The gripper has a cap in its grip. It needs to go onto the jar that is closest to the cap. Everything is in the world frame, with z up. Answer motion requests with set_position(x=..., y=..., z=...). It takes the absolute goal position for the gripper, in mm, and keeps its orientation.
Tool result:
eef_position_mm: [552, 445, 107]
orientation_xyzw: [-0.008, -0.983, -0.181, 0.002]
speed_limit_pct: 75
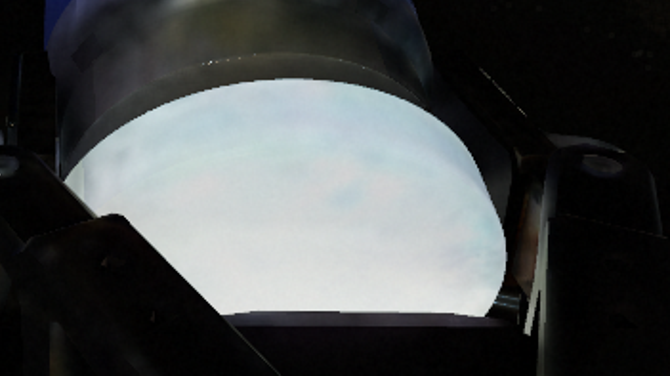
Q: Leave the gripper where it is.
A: set_position(x=552, y=445, z=107)
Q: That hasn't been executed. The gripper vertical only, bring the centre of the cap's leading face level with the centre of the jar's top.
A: set_position(x=552, y=445, z=102)
